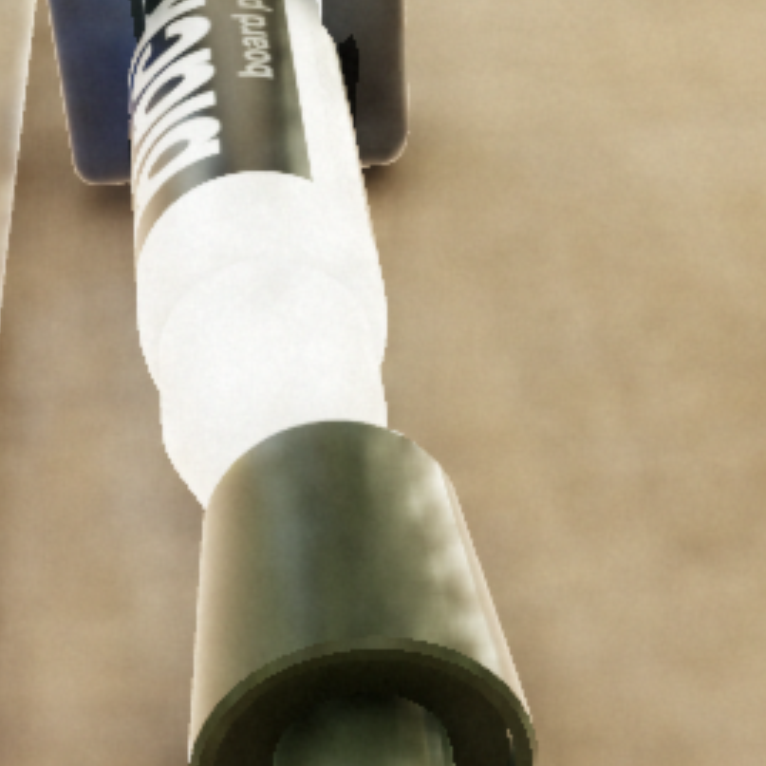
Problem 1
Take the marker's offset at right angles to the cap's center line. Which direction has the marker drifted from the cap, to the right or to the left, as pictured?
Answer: It has drifted to the left.
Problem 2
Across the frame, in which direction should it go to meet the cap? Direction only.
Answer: right
